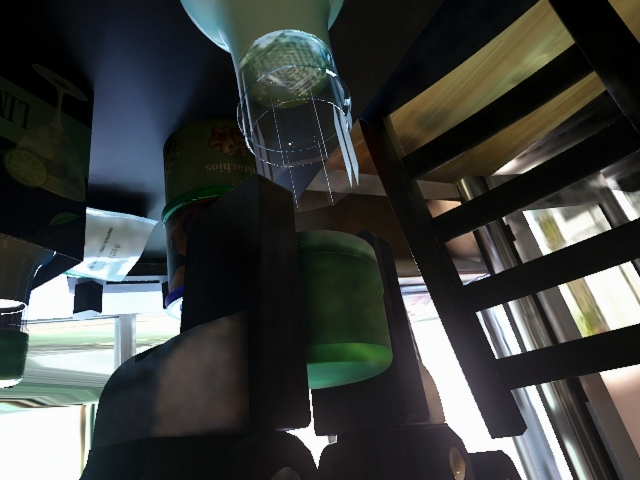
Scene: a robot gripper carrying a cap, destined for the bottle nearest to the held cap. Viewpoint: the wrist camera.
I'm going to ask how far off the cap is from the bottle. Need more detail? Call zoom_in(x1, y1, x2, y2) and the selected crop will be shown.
zoom_in(160, 120, 490, 450)
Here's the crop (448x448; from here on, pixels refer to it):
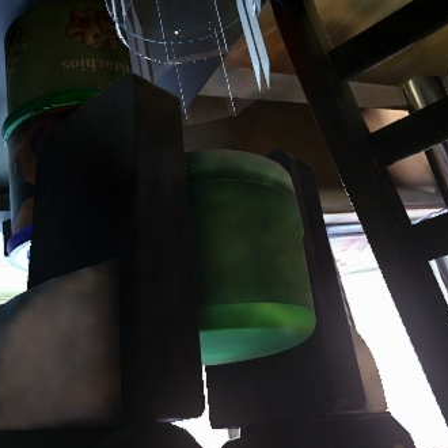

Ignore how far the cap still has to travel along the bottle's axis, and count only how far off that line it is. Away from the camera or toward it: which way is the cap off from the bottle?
away

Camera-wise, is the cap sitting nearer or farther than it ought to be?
farther

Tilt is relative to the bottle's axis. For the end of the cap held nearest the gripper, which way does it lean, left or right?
left

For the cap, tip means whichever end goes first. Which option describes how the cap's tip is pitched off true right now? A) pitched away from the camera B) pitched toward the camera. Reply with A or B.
A
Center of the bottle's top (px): [205, 90]
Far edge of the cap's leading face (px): [209, 231]
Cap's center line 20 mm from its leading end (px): [217, 344]
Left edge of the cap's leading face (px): [110, 209]
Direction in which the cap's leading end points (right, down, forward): [-0.11, -0.86, 0.49]
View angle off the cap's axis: 64°
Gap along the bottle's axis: 15.5 mm
